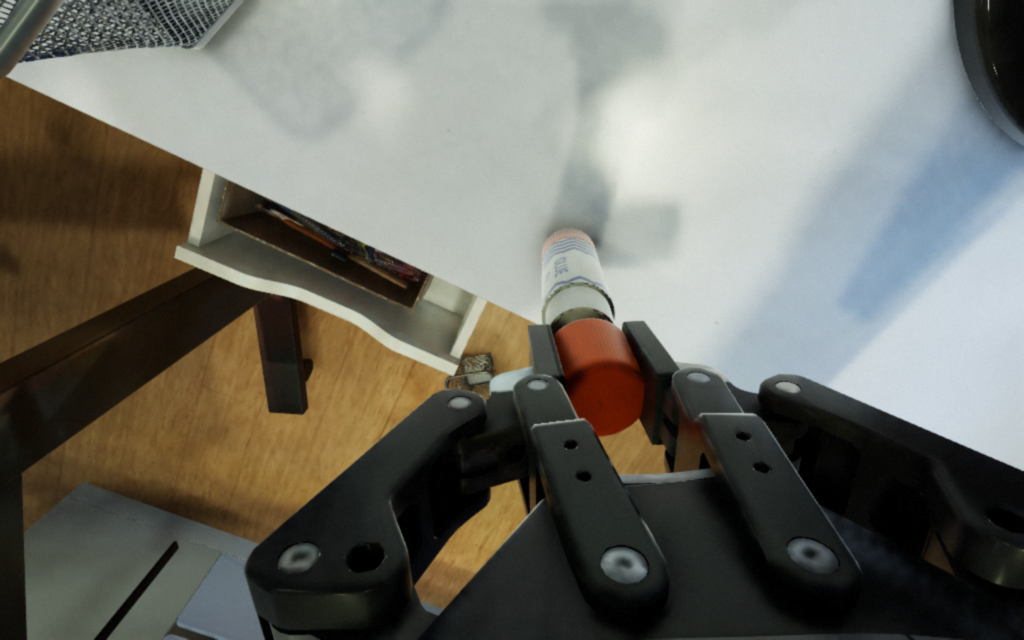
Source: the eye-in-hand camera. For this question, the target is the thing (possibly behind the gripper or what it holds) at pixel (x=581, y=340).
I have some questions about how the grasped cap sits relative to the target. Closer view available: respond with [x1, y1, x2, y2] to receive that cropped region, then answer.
[500, 260, 680, 440]
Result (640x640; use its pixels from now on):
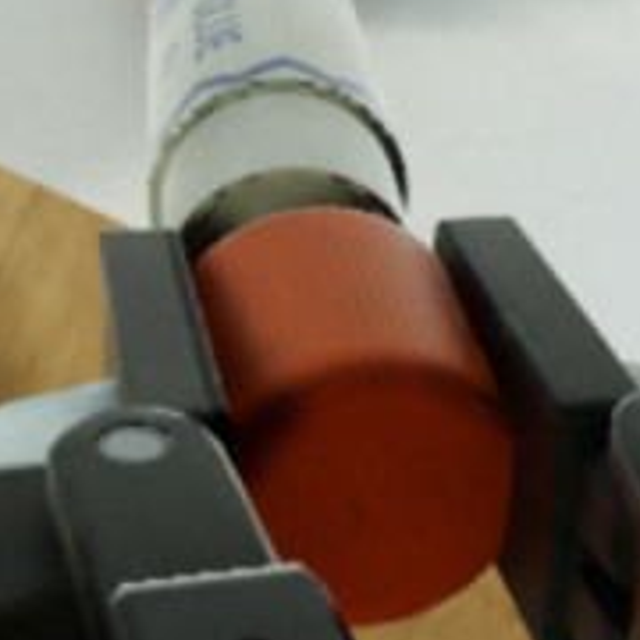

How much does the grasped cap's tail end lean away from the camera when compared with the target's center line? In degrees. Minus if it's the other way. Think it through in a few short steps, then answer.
If it were straight, the grasped cap would be seen about 28° from end-on
It's seen about 34° from end-on
Its tail end leans 34 - 28 = 6° further from the camera, so its leading end points nearer to the camera
Final answer: 6

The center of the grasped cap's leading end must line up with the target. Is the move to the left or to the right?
Left

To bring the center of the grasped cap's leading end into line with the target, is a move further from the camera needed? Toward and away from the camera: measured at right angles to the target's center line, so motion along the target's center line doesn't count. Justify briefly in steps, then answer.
Leading end at [309, 338], target at [290, 284]
Gap along the axis ≈ 6.4 mm
Pushed straight on, it lands at [304, 306]
Its miss has a component of 23.4 px further from the camera
Scale that way ≈ 9.65 px/mm
Offset = 23.4 / 9.65 = 2.4 mm
Final answer: No
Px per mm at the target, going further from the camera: 9.7
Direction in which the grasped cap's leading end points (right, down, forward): [-0.05, -0.48, 0.87]
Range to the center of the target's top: 17.4 cm
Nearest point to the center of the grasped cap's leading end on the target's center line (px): [295, 315]
